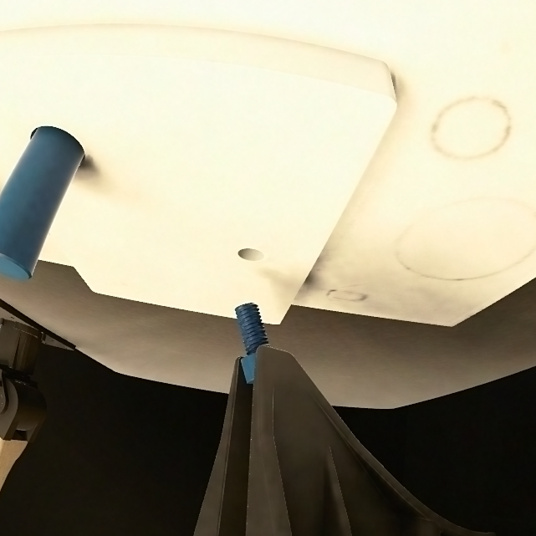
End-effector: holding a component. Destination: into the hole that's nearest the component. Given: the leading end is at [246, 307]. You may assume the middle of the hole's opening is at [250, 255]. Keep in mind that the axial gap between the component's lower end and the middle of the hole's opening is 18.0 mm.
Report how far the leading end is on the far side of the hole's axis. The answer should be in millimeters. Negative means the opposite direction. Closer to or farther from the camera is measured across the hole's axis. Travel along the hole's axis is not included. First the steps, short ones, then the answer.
Leading end at [246, 307], hole at [250, 255]
Gap along the axis ≈ 18.0 mm
Pushed straight in, it lands at [253, 260]
Its miss has a component of 4.4 px further from the camera
Scale that way ≈ 1.29 px/mm
Offset = 4.4 / 1.29 = 3.4 mm
=> +3.4

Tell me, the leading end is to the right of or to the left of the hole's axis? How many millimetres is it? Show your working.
Leading end at [246, 307], hole at [250, 255]
Gap along the axis ≈ 18.0 mm
Pushed straight in, it lands at [253, 260]
Its miss has a component of 2.9 px to the right
Scale that way ≈ 2.82 px/mm
Offset = 2.9 / 2.82 = 1.0 mm
=> 1.0 mm right

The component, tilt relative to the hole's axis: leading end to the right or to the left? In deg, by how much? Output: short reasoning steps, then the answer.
Leading end at [246, 307]
10 mm back along its center line: [253, 334]
If it were straight, that would be at [241, 335]
The difference has a component of 11.7 px to the right
At about 3.03 px/mm, that's 11.7 / 3.03 = 3.9 mm
Its rear end leans asin(3.9 / 10) = 23° that way, so its leading end points to the left
=> 23 degrees left

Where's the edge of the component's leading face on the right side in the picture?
[257, 304]

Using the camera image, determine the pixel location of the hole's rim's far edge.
[250, 261]

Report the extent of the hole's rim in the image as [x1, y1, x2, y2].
[238, 248, 263, 261]

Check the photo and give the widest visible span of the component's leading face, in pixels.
24

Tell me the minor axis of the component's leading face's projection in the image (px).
8

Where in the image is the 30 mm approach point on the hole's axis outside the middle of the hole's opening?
[238, 337]

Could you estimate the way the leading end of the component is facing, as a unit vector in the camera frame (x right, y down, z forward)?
[-0.26, -0.87, 0.42]

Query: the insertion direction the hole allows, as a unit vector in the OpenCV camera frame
[0.13, -0.88, 0.45]

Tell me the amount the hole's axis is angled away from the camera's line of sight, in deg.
62

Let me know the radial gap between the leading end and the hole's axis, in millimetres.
3.6
